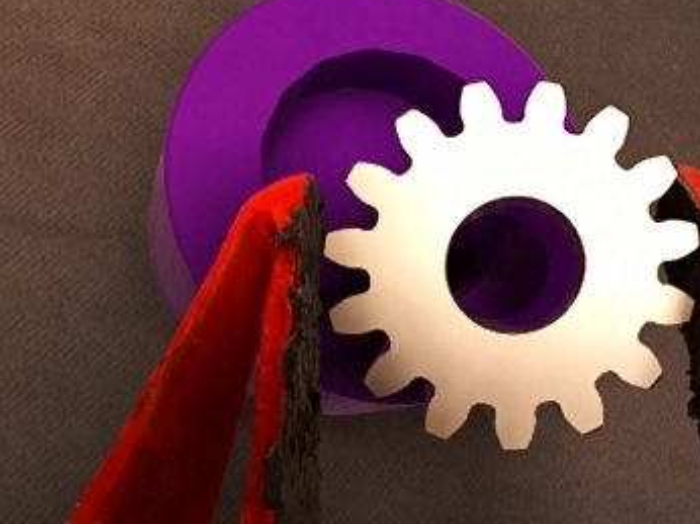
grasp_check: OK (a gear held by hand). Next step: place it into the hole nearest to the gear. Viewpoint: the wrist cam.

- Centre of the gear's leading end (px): x=495, y=267
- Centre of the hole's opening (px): x=398, y=172
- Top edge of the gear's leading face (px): x=489, y=119
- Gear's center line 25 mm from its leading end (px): x=515, y=264
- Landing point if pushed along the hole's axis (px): x=464, y=282
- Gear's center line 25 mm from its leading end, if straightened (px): x=591, y=215
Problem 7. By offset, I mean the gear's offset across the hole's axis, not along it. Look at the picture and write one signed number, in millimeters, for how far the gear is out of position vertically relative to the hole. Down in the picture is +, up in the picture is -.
+17 mm
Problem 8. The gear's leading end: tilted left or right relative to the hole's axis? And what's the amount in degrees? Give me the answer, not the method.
Right, 21°
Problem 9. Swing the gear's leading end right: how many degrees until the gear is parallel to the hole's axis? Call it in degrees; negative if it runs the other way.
-21
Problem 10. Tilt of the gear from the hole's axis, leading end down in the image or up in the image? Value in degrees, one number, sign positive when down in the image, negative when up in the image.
-13
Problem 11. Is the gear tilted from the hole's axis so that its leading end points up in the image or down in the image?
Up
